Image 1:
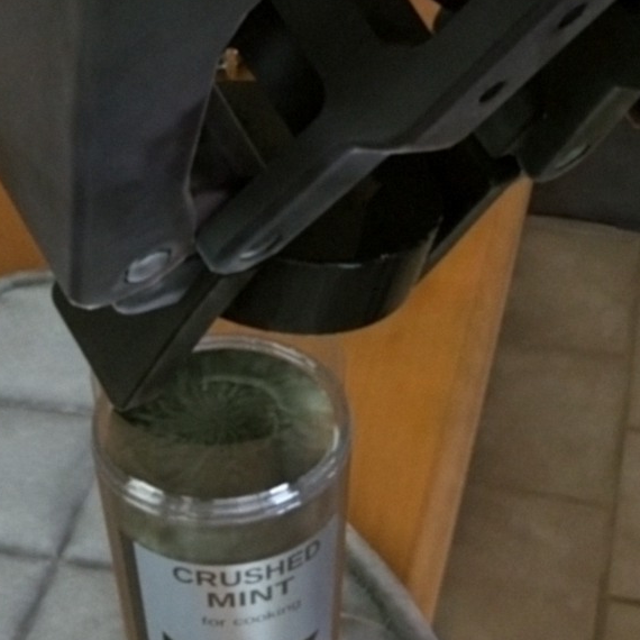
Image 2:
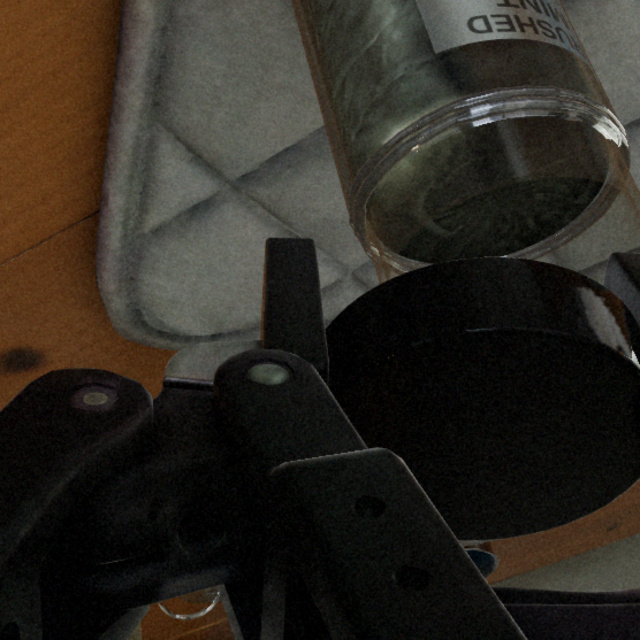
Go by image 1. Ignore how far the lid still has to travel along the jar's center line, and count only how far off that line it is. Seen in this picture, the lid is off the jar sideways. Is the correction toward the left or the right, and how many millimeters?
Toward the left, 9 mm
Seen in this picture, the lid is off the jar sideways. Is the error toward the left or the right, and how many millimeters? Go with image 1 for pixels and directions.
Toward the right, 9 mm
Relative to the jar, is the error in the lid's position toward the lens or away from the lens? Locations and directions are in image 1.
Away from the lens
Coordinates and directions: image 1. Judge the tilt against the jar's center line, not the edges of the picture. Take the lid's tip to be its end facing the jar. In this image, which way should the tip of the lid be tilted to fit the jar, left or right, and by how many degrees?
Right, 14 degrees
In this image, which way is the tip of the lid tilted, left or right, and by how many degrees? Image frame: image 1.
Left, 14 degrees
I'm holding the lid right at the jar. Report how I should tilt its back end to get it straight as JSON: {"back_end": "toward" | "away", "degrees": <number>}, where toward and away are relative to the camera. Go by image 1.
{"back_end": "away", "degrees": 2}
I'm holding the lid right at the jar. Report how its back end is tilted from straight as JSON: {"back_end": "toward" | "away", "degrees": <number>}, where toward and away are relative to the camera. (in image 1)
{"back_end": "toward", "degrees": 2}
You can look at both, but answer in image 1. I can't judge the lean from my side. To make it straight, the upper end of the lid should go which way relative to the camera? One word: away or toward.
away
